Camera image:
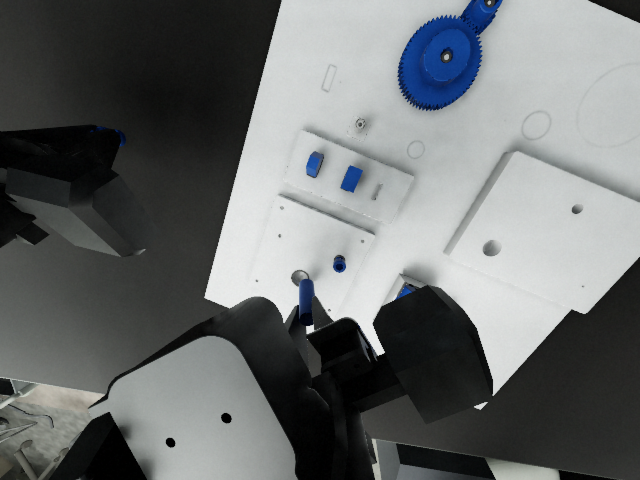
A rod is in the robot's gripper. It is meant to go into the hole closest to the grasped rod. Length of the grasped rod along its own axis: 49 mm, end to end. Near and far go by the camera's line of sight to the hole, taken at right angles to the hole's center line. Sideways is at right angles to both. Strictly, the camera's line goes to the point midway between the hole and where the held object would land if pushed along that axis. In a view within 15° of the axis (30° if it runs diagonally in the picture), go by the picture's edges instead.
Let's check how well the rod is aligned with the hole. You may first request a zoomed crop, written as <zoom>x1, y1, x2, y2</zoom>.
<zoom>260, 250, 360, 350</zoom>
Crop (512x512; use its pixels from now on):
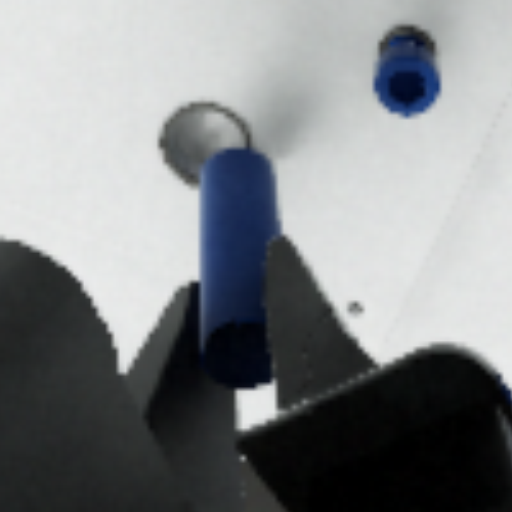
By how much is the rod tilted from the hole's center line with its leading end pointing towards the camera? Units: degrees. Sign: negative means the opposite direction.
5
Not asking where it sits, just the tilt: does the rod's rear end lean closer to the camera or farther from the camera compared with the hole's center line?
Farther
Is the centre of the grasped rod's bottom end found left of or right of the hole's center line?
Right
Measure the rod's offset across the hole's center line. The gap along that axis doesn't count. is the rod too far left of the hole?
no
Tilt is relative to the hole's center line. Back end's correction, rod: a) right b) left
b
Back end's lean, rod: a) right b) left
a
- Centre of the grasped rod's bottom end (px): [237, 176]
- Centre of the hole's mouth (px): [206, 146]
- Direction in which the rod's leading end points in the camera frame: [-0.10, -0.41, 0.91]
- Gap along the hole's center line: 9.4 mm
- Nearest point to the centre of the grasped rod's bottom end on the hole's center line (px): [197, 166]
